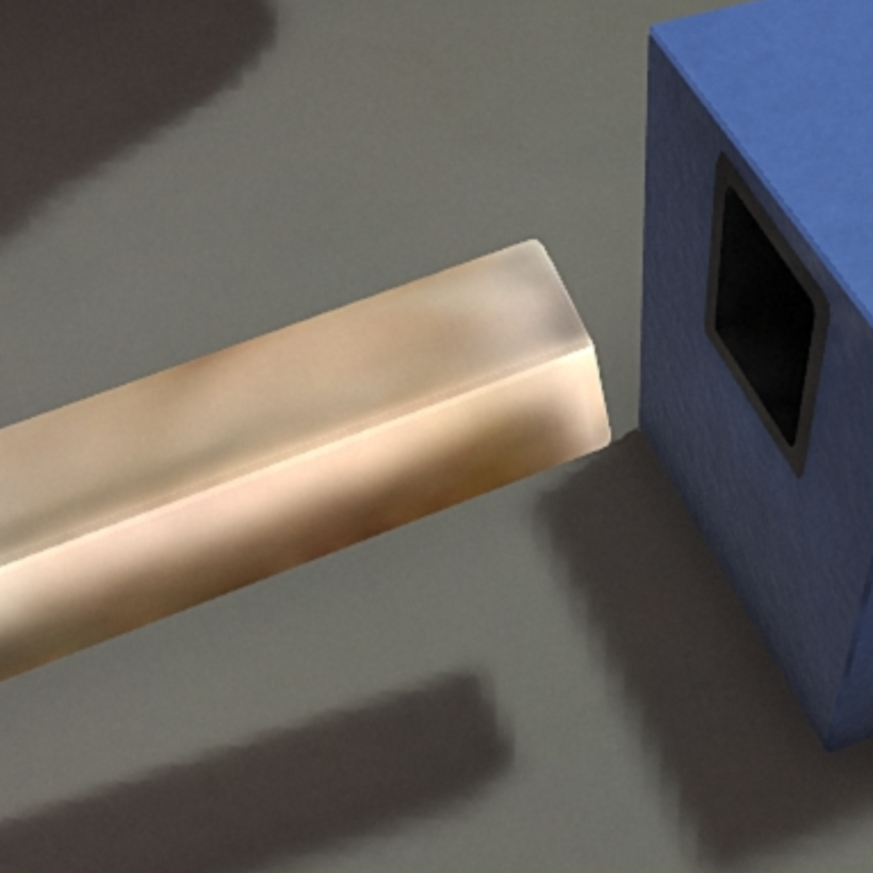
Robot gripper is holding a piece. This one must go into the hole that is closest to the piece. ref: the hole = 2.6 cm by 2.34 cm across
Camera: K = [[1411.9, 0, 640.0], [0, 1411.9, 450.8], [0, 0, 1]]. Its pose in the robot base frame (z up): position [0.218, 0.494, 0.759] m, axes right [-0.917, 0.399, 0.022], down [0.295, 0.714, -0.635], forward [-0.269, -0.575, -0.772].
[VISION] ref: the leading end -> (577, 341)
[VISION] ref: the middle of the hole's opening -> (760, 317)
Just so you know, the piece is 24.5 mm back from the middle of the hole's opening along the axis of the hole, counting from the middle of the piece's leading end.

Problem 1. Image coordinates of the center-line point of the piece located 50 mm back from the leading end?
(157, 501)
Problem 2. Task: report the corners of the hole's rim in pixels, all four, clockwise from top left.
(726, 179), (817, 303), (793, 452), (713, 330)
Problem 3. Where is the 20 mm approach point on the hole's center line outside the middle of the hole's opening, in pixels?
(611, 362)
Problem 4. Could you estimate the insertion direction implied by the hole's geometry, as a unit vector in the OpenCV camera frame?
[0.92, -0.30, 0.27]
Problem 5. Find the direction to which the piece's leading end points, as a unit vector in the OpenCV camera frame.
[0.92, -0.37, 0.15]
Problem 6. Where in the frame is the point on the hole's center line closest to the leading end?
(576, 373)
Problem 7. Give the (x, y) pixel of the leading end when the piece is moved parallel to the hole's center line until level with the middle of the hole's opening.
(766, 285)
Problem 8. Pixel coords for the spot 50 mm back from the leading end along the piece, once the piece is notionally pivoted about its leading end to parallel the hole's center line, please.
(139, 470)
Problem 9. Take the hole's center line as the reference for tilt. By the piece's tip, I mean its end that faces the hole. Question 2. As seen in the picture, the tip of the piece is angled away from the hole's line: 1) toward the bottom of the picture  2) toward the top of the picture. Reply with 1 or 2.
2
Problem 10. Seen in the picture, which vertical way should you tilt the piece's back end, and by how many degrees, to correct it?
Up, 4°
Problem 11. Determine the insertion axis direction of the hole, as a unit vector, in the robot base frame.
[-1.00, 0.00, 0.00]
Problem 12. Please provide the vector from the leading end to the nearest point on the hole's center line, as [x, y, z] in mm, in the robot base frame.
[0.0, -0.5, -6.0]
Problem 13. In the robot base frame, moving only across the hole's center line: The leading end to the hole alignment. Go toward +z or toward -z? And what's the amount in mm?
-z, 6.0 mm
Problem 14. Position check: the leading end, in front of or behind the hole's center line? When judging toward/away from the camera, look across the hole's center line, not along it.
in front
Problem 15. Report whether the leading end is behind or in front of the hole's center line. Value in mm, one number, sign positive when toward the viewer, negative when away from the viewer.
+4.9
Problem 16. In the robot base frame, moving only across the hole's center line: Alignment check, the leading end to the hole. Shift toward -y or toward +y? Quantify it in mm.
-y, 0.5 mm
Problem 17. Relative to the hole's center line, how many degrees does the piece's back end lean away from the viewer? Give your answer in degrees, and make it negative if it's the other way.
+7
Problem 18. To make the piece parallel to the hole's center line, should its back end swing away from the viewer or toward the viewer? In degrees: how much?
toward, 7°
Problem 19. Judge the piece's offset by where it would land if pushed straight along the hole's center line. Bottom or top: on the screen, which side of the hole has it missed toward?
top
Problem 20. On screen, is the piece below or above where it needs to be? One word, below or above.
above
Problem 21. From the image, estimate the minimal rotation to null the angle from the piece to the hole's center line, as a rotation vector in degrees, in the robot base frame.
[0, -8, 1]
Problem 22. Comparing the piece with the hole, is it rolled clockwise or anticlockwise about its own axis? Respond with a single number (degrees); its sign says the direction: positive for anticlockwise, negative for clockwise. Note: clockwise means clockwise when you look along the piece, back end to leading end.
-3
